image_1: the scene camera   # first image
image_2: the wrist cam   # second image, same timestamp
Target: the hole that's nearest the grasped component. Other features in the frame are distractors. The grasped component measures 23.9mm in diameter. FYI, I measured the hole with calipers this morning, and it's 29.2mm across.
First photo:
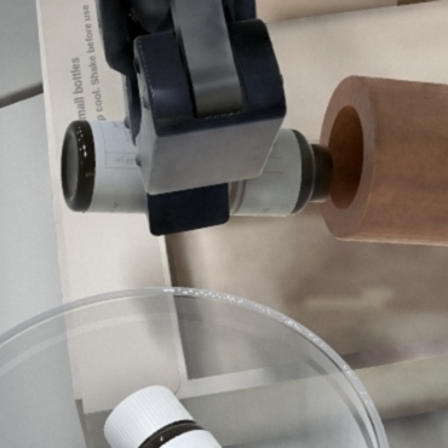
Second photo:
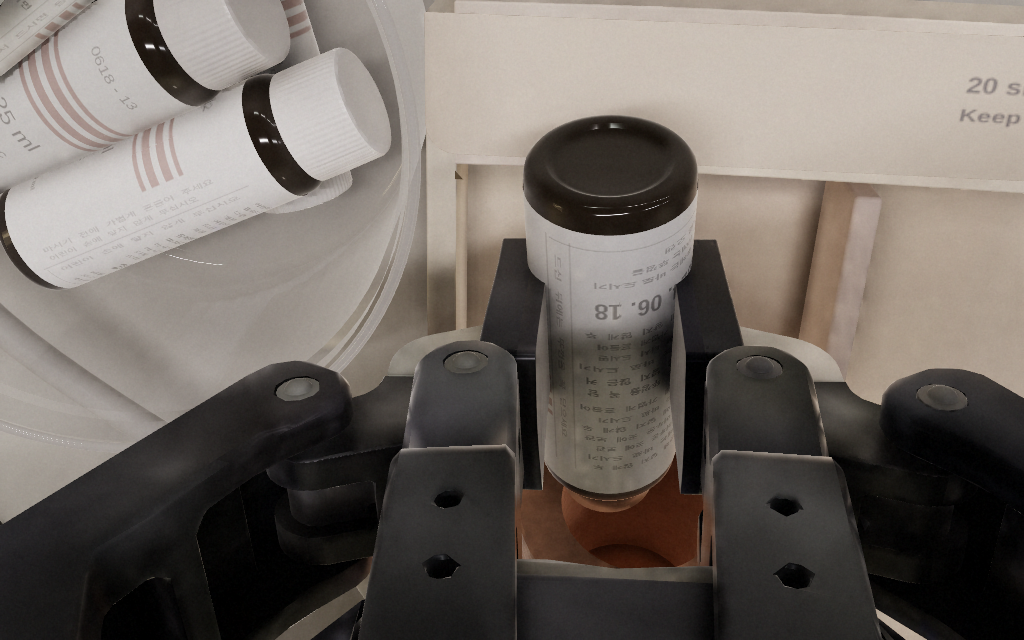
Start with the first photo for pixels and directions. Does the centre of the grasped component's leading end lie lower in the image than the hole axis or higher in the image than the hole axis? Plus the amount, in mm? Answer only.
Lower, 4.7 mm

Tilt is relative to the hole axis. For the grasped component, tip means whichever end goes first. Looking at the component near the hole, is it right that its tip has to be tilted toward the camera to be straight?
Yes

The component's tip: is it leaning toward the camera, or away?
away

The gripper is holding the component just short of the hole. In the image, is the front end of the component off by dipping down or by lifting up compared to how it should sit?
up

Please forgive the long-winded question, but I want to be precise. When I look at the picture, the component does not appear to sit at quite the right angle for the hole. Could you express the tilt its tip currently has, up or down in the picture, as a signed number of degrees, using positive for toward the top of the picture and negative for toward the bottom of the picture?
+2.1°

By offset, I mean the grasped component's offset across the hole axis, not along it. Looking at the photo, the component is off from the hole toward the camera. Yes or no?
Yes

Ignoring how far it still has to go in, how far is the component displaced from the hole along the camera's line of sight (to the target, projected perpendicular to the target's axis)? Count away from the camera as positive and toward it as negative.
-4.5 mm
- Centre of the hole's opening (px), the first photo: (344, 157)
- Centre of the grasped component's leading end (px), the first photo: (322, 173)
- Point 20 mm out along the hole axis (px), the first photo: (276, 152)
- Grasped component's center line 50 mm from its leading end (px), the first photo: (145, 167)
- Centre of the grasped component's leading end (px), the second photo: (607, 475)
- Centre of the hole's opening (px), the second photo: (639, 503)
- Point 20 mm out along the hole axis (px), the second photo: (649, 435)
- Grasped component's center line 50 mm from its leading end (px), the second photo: (609, 269)
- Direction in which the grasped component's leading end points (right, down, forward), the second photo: [0.06, 0.72, 0.69]
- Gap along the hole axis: 7.8 mm
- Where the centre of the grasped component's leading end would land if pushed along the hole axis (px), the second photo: (604, 501)
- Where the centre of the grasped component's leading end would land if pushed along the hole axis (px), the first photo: (349, 175)
